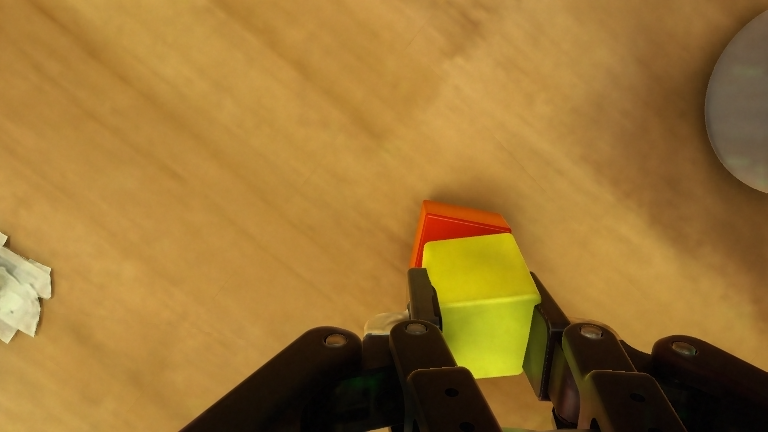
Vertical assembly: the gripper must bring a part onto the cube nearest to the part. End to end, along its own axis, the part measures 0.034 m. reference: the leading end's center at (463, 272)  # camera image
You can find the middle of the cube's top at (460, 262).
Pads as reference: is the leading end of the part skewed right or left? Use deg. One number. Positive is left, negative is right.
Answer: 0

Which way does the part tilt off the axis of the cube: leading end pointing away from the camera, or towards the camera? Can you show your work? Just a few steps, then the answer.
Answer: Leading end at (463, 272)
30 mm back along its center line: (478, 332)
If it were straight, that would be at (475, 306)
The difference has a component of 27.4 px away from the camera
At about 3.34 px/mm, that's 27.4 / 3.34 = 8.2 mm
Its rear end leans asin(8.2 / 30) = 16° that way, so its leading end points towards the camera
Answer: Towards

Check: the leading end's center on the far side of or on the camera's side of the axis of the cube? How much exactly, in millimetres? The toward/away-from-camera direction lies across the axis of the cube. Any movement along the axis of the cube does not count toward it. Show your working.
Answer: Leading end at (463, 272), cube at (460, 262)
Gap along the axis ≈ 22.2 mm
Pushed straight on, it lands at (457, 254)
Its miss has a component of 9.1 px towards the camera
Scale that way ≈ 2.57 px/mm
Offset = 9.1 / 2.57 = 3.5 mm
Answer: 3.5 mm to the camera's side
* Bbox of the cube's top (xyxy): [408, 213, 513, 310]
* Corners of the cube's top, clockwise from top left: (425, 213), (513, 229), (493, 310), (408, 295)
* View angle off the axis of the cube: 18 degrees
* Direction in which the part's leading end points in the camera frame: [-0.01, -0.47, 0.88]
